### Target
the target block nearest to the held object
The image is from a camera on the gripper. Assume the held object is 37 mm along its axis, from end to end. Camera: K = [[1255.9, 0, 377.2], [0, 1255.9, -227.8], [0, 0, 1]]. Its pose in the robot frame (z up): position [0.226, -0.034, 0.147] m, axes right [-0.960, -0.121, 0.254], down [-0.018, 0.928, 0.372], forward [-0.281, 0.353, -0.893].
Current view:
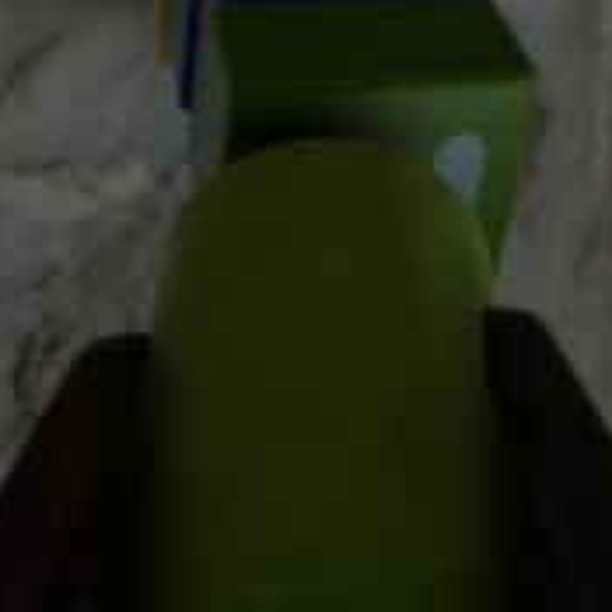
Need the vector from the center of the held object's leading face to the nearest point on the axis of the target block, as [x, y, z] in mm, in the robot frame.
[-5.8, -0.7, 0.0]
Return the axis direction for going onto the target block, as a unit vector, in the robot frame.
[0.00, 0.00, -1.00]
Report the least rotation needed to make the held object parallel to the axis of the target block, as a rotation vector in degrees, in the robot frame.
[1, -12, 0]
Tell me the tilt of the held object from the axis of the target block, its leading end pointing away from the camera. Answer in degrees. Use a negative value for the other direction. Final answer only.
3
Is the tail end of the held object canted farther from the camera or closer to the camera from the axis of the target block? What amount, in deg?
closer, 3°
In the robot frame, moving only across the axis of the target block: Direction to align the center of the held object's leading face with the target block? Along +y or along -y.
-y
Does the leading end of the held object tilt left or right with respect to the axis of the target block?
right
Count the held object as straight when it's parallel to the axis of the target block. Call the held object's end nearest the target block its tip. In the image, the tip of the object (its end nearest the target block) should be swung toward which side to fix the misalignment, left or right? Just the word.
left
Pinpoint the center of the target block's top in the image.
(374, 212)
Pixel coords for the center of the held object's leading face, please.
(323, 265)
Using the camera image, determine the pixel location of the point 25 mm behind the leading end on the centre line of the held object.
(328, 535)
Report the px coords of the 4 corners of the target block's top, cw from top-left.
(232, 88), (543, 72), (495, 318), (207, 350)
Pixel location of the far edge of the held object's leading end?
(362, 382)
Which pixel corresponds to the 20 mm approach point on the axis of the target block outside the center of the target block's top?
(439, 389)
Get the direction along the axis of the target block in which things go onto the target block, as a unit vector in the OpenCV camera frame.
[-0.25, -0.37, 0.89]
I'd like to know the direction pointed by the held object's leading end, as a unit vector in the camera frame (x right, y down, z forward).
[-0.05, -0.37, 0.93]
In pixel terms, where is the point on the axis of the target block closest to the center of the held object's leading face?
(389, 253)
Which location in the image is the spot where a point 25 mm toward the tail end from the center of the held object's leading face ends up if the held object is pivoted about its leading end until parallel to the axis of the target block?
(401, 527)
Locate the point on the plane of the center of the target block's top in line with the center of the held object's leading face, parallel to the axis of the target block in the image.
(311, 224)
